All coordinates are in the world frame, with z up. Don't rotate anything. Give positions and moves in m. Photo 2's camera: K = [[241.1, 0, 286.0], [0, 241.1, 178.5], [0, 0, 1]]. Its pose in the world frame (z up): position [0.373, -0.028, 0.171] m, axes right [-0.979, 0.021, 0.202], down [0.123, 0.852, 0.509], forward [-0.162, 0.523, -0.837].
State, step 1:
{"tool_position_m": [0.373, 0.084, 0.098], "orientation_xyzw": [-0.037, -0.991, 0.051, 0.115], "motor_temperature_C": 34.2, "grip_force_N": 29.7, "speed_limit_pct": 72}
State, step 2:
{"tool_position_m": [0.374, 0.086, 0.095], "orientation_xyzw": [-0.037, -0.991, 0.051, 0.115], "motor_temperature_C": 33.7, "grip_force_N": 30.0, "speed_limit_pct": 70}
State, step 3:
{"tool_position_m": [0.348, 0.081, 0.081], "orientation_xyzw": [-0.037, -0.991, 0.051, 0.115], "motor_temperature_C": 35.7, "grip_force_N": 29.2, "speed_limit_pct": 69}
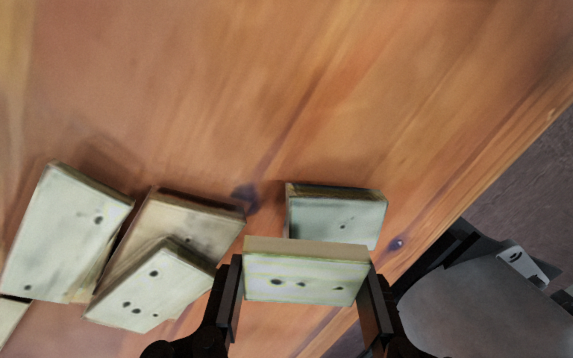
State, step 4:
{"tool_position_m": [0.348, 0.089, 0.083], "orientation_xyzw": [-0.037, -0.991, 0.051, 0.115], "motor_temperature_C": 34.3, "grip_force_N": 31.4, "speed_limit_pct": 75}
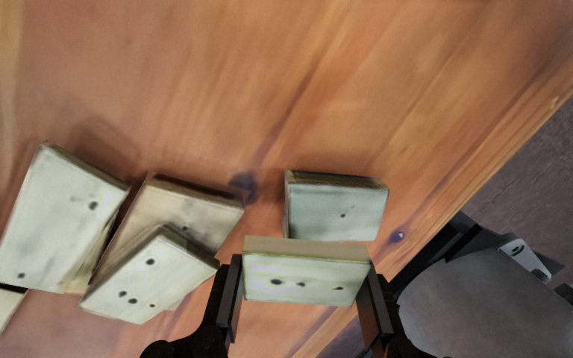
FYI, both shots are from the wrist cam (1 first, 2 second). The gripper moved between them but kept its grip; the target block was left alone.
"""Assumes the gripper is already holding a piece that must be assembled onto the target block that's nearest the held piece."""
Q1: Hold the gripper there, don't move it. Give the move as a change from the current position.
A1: [0.000, 0.000, 0.000]
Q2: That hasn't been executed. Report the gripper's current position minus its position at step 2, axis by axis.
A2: [-0.026, 0.003, -0.012]
